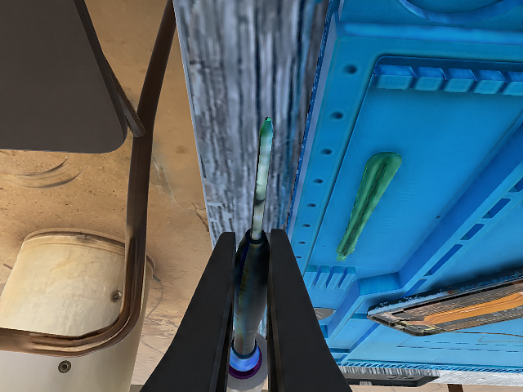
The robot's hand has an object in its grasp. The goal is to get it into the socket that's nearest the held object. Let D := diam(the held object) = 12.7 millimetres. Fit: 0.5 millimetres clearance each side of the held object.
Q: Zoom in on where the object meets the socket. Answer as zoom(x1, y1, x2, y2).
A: zoom(210, 292, 310, 392)
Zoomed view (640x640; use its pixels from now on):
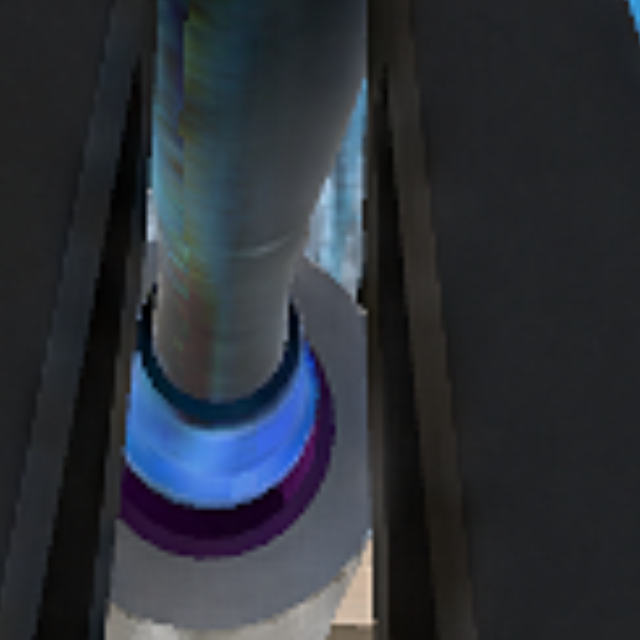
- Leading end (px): [212, 402]
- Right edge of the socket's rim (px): [317, 423]
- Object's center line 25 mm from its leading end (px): [227, 254]
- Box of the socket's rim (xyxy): [103, 310, 317, 539]
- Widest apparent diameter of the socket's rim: 230 px
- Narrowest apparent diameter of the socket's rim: 214 px
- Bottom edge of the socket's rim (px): [207, 539]
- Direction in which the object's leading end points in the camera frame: [-0.07, 0.64, 0.77]
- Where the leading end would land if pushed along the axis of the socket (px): [209, 427]
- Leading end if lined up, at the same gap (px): [213, 397]
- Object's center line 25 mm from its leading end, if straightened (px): [223, 302]
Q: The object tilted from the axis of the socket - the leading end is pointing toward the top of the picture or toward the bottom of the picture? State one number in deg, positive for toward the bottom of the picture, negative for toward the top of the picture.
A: 6
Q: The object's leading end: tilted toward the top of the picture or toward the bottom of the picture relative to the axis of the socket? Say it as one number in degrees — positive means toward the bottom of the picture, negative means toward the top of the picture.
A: 6
